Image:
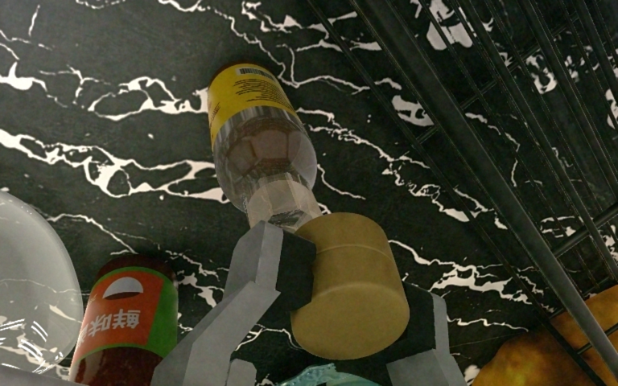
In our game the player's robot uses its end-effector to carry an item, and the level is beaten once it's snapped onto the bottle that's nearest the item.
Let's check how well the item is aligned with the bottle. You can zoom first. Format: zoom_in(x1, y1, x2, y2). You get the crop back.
zoom_in(220, 136, 470, 386)
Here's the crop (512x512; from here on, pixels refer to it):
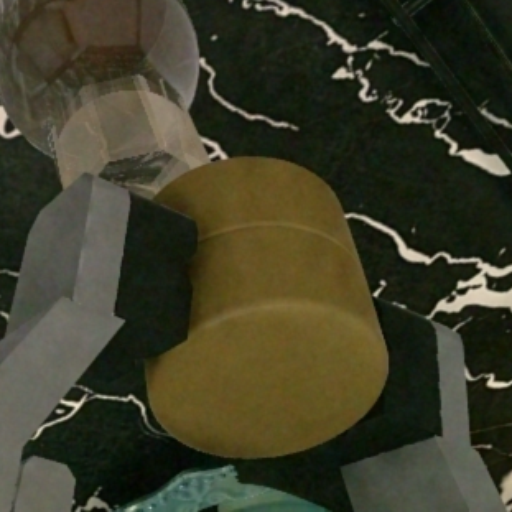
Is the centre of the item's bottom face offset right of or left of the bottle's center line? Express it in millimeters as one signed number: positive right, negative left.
+11
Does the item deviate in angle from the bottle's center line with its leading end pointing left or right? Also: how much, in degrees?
Right, 8°
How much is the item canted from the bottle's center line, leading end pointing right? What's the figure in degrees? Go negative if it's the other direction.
+8
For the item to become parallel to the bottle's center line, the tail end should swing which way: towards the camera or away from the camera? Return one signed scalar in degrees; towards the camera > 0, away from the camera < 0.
+7
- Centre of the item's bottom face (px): (238, 236)
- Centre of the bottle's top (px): (145, 211)
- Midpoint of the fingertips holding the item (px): (254, 262)
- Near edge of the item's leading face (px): (210, 159)
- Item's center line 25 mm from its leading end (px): (268, 381)
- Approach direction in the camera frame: [-0.20, -0.46, 0.86]
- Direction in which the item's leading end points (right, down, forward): [-0.10, -0.60, 0.79]
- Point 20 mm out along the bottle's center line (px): (171, 292)
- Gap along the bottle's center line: 14 mm
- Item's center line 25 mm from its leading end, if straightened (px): (292, 356)
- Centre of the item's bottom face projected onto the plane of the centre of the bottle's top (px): (215, 185)
